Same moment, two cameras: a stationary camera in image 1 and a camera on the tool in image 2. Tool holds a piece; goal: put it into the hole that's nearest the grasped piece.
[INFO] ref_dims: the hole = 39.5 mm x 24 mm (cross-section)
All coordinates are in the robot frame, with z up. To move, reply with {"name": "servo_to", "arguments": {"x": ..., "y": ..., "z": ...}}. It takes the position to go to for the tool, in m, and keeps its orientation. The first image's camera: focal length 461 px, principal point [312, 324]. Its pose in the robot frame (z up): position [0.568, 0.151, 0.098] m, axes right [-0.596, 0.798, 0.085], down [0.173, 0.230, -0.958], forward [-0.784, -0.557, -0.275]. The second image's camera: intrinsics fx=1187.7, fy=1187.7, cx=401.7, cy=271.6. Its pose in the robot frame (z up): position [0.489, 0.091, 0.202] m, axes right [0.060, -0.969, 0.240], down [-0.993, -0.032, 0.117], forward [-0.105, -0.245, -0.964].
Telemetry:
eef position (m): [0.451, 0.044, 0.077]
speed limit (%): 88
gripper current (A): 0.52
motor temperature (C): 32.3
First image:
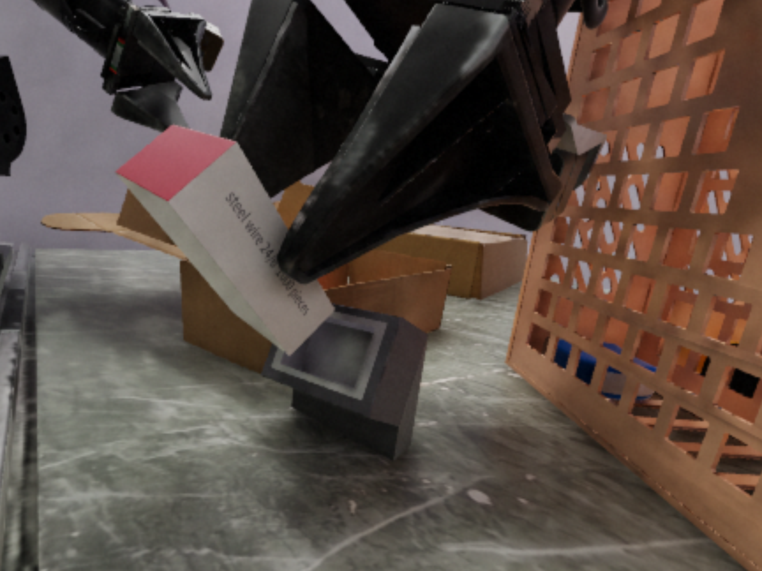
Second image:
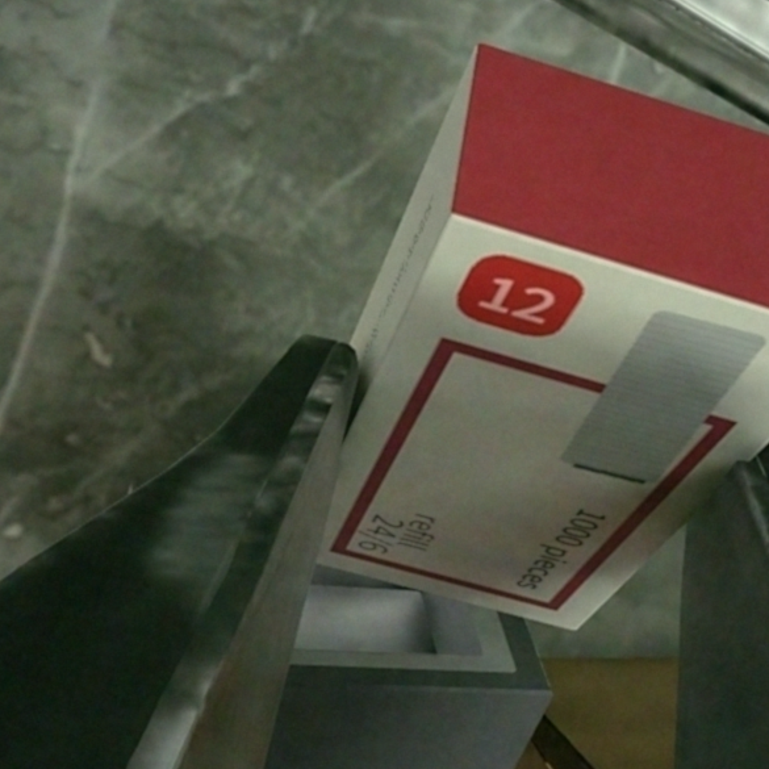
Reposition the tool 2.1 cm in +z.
{"name": "servo_to", "arguments": {"x": 0.451, "y": 0.044, "z": 0.098}}

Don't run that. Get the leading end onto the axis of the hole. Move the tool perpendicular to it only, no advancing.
{"name": "servo_to", "arguments": {"x": 0.455, "y": 0.052, "z": 0.072}}
